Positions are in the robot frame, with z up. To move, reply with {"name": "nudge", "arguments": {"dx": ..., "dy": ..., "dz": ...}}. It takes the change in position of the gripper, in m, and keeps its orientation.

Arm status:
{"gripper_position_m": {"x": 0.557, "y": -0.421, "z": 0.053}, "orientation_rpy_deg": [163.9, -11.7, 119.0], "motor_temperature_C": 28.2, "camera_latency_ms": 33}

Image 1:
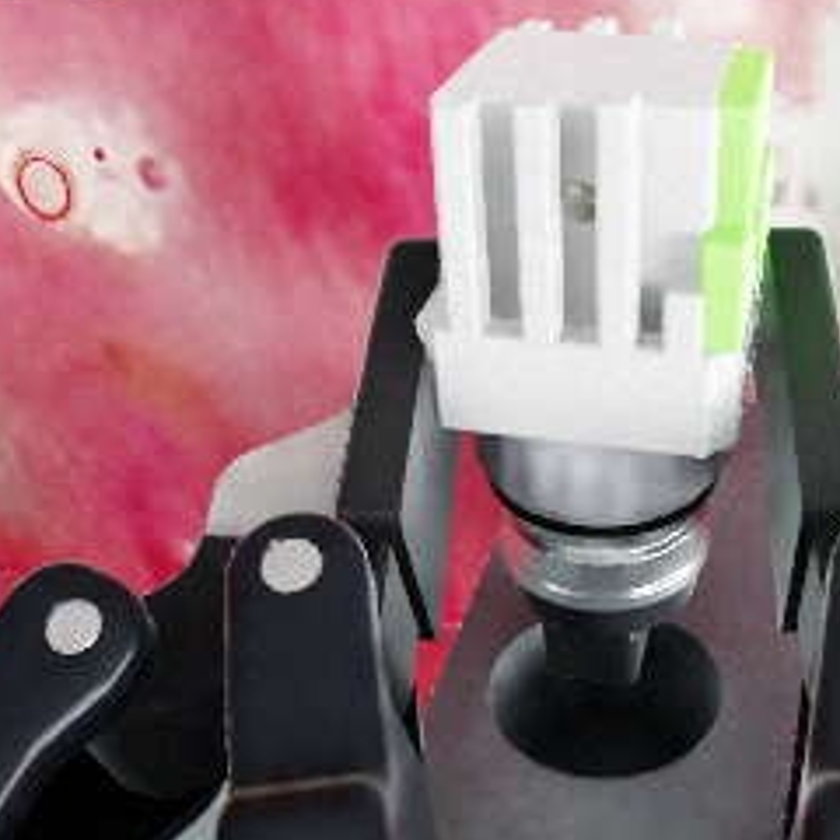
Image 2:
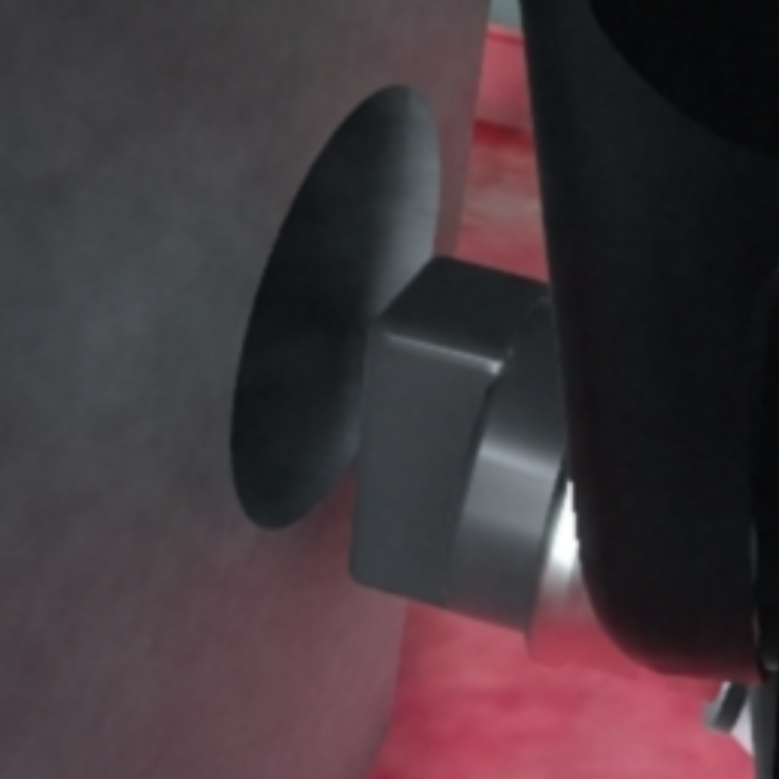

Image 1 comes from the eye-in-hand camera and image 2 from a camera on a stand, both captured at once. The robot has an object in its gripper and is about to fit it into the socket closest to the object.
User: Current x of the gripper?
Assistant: 0.557

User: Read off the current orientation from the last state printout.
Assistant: [163.9, -11.7, 119.0]
